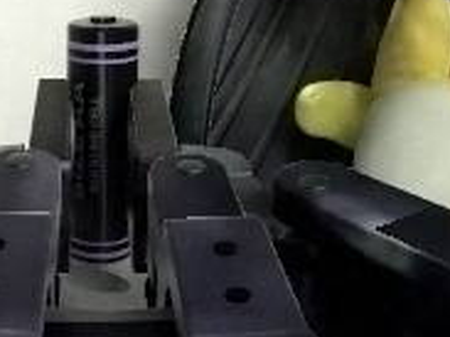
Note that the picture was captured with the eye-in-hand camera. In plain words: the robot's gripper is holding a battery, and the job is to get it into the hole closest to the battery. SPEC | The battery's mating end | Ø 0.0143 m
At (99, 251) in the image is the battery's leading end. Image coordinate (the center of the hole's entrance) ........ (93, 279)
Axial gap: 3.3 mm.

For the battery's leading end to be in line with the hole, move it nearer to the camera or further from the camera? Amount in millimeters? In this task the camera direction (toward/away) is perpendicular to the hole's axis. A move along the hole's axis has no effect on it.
9.9 mm nearer

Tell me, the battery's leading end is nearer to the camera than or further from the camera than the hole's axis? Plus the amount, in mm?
9.9 mm further

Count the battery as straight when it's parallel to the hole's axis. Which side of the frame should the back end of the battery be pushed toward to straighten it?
Right

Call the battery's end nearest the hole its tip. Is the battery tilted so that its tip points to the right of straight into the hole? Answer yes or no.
yes

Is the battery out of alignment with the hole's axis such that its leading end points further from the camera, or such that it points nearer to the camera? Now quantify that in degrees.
11 degrees further
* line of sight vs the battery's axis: 64 degrees
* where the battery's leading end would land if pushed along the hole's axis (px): (96, 265)
